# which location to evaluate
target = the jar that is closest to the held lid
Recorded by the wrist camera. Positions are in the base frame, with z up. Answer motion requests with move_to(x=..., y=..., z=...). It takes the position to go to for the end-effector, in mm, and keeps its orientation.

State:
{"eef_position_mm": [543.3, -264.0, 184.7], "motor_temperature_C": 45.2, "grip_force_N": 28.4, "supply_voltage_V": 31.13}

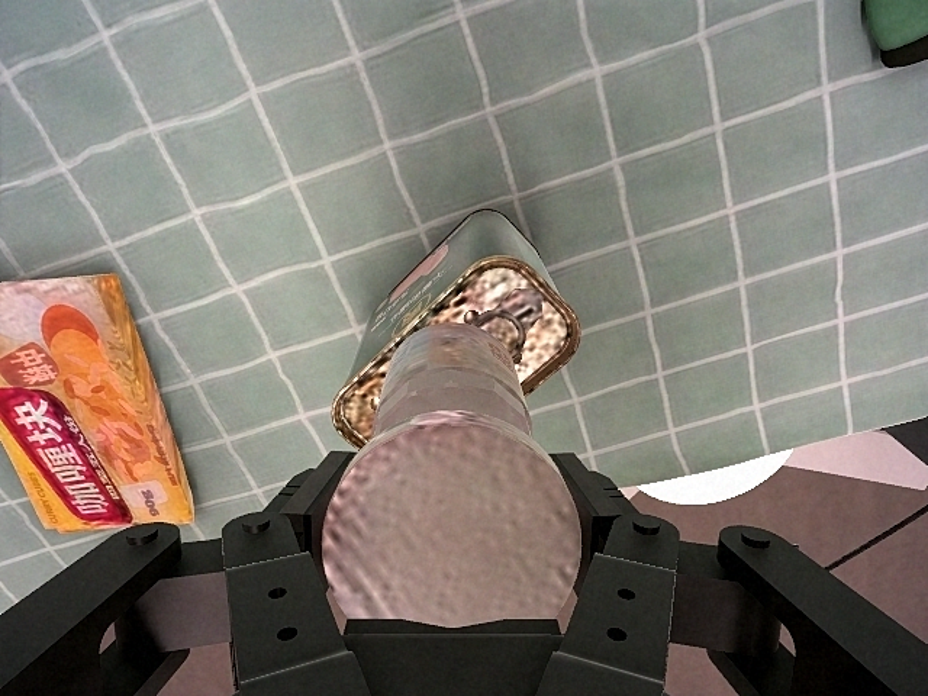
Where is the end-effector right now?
[543.3, -264.0, 184.7]
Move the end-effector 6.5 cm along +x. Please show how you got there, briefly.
Now at [543.3, -264.0, 184.7]
Move by [65.0, 0.0, 0.0]
x: 543.3 + 65.0 = 608.3
y: -264.0 + 0.0 = -264.0
z: 184.7 + 0.0 = 184.7
Answer: move_to(x=608.3, y=-264.0, z=184.7)
